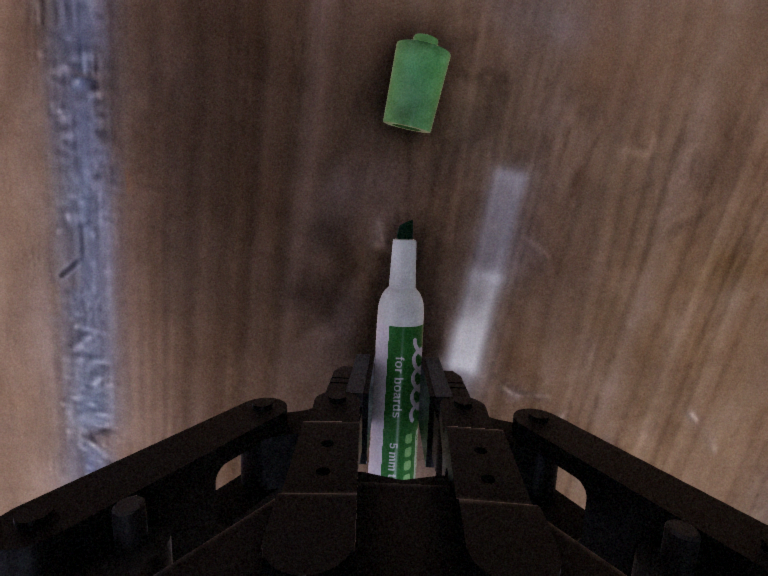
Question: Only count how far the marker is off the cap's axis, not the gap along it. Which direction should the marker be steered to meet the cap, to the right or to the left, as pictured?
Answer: It should be steered to the left.
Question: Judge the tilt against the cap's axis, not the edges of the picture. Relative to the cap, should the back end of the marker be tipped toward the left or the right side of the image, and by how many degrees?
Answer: Toward the left side, 9.9 degrees
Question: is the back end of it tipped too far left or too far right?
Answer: right
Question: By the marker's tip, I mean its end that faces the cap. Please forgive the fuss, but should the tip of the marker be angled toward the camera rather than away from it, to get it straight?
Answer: Yes
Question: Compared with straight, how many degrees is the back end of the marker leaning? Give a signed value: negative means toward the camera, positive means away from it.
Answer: -7.4°
